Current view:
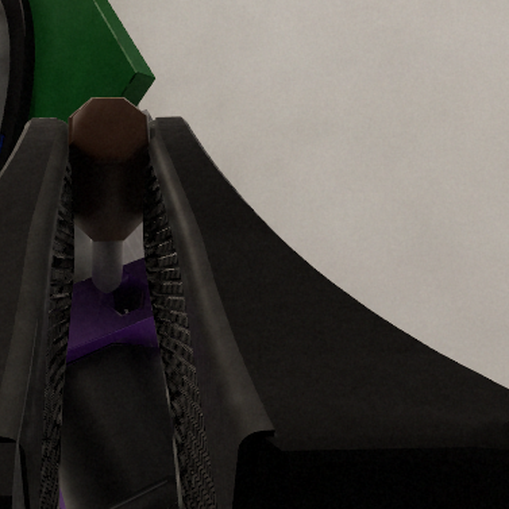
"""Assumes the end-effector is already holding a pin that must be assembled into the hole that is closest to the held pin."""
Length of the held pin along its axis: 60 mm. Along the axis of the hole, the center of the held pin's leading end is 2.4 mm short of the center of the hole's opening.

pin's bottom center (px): (106, 288)
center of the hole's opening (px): (124, 294)
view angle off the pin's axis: 22°
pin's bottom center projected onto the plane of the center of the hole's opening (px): (108, 295)
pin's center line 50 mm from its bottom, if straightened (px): (66, 115)
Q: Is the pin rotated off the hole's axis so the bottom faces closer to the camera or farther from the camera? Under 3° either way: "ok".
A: farther
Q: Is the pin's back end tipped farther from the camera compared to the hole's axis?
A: no
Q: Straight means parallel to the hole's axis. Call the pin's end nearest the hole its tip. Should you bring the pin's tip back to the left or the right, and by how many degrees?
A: The right, 6°
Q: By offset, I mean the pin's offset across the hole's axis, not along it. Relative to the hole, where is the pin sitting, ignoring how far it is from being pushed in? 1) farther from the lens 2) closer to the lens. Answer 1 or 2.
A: 1
